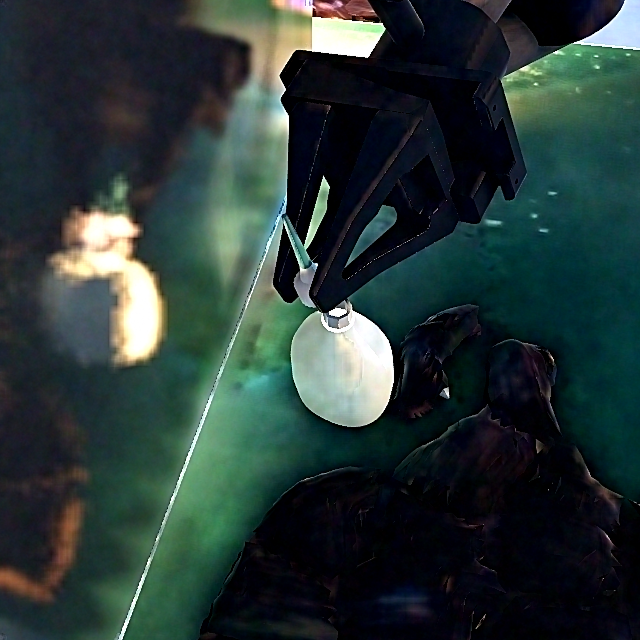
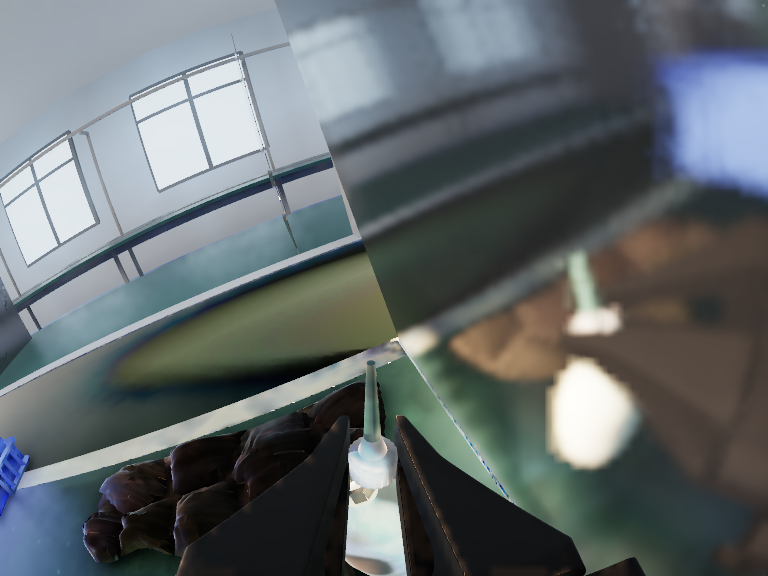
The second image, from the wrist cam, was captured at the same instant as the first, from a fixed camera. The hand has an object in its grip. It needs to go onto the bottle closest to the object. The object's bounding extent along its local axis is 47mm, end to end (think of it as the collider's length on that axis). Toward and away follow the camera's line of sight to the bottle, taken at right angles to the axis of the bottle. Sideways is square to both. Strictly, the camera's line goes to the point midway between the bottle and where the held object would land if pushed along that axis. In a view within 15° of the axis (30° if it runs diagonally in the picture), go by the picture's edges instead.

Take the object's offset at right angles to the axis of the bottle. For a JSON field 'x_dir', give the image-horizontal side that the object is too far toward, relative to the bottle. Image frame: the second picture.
right

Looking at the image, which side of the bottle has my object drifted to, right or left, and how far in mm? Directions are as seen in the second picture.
Right, 8 mm

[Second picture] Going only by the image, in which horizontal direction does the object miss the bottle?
Rightward

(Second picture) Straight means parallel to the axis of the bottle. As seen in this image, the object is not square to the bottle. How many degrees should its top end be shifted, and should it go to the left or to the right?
13 degrees, to the left

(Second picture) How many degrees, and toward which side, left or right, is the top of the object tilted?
13 degrees, right

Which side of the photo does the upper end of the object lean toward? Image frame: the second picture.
The right.
